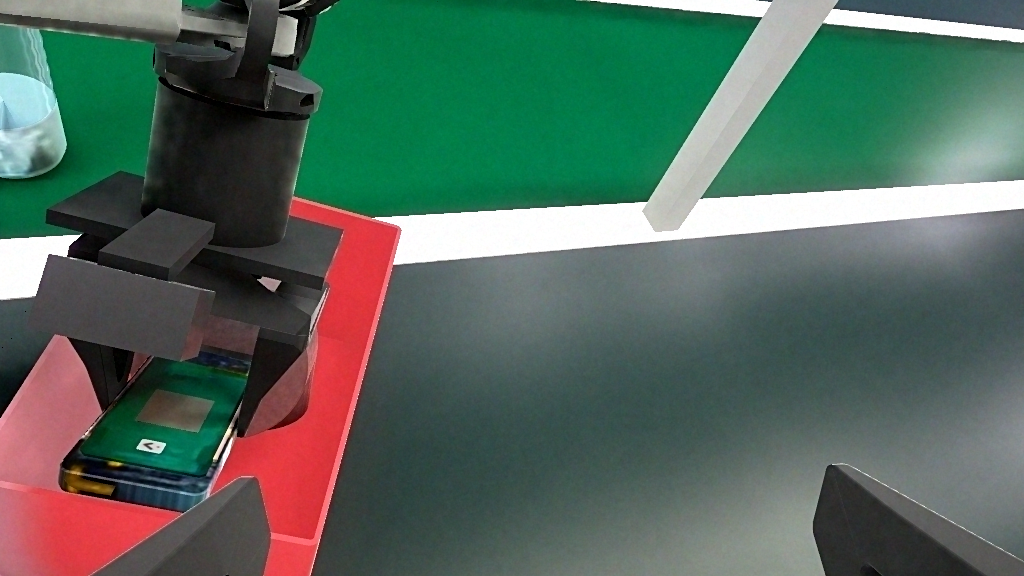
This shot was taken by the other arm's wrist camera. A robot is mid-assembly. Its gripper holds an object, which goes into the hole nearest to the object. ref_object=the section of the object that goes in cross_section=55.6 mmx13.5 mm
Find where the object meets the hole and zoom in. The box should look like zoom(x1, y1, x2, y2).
zoom(10, 256, 330, 576)
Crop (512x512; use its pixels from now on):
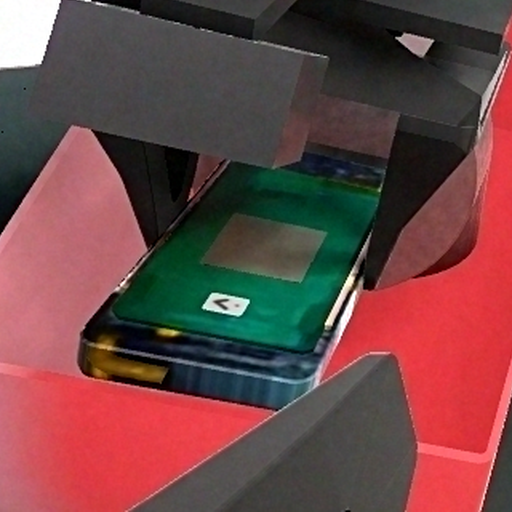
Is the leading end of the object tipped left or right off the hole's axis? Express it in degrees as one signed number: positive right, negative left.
1.3
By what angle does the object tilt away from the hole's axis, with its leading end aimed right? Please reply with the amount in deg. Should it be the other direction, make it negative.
1.3
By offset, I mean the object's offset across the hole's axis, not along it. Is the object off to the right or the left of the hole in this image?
The left
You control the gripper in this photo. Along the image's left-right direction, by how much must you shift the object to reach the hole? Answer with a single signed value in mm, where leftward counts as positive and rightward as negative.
-1.3 mm
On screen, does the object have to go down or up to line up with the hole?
Down
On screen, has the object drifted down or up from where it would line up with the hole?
Up
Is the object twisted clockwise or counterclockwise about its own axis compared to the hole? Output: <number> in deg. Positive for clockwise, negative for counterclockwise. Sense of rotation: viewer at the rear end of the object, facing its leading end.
0.9
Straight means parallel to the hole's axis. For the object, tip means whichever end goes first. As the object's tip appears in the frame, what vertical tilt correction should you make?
Tip tilted down
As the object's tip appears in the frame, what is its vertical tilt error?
Tip tilted up
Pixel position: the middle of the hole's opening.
(335, 171)
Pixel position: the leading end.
(324, 169)
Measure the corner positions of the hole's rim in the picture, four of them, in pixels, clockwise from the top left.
(248, 128), (428, 167), (417, 212), (240, 175)
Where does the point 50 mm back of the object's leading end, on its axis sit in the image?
(275, 248)
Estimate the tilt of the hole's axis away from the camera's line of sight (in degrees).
26.3 deg
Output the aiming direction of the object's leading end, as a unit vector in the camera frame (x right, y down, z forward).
[-0.10, -0.37, 0.92]
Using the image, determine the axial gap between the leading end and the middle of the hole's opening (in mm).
6.0 mm
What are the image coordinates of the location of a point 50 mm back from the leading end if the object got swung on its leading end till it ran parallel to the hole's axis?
(276, 232)
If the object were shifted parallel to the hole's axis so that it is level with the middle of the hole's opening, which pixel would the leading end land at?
(329, 163)
